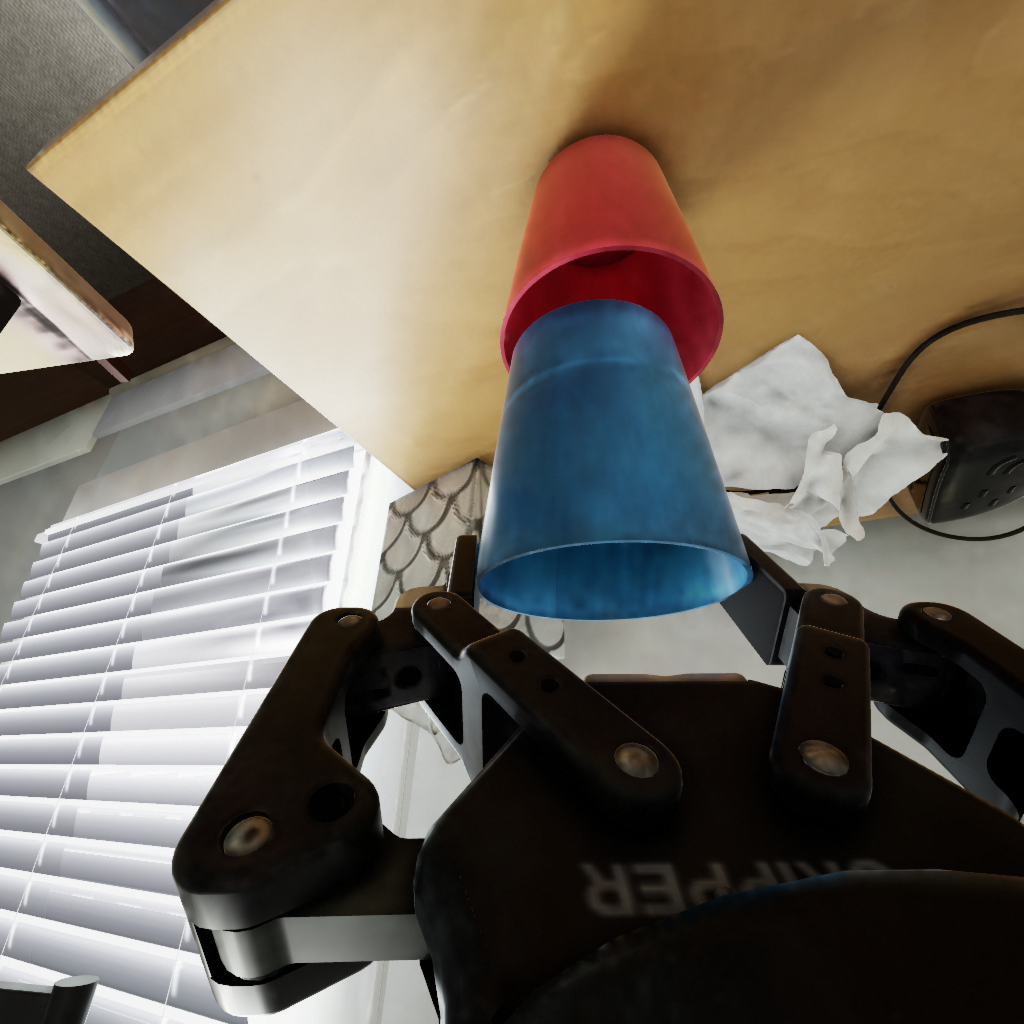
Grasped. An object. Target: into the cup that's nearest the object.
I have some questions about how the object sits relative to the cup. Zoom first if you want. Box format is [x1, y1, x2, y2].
[380, 200, 910, 730]
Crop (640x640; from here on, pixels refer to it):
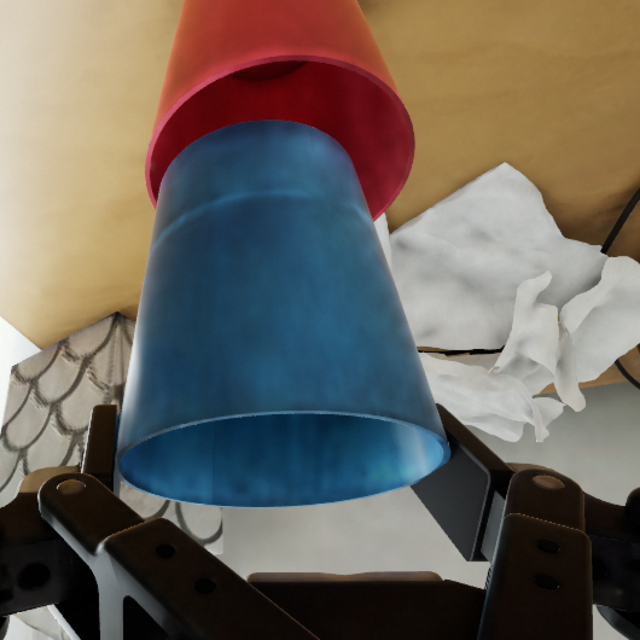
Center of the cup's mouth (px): [275, 176]
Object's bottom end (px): [255, 194]
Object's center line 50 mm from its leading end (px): [266, 345]
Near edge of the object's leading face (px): [248, 119]
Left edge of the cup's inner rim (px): [151, 191]
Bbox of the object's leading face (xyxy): [159, 118, 355, 252]
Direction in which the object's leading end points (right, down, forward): [0.01, -0.91, 0.42]
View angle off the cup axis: 44°
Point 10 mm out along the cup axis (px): [277, 202]
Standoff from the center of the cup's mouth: 0.0048 m
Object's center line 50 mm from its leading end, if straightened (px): [262, 339]
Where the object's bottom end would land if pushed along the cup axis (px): [254, 182]
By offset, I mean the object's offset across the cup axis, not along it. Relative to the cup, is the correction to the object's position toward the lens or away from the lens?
Toward the lens
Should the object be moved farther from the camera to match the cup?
No
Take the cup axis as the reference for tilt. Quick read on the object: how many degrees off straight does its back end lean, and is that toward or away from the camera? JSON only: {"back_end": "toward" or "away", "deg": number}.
{"back_end": "away", "deg": 4}
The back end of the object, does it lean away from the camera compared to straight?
Yes
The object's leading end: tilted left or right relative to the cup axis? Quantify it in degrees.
Left, 1°
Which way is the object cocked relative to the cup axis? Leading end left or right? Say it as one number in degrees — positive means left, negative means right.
1
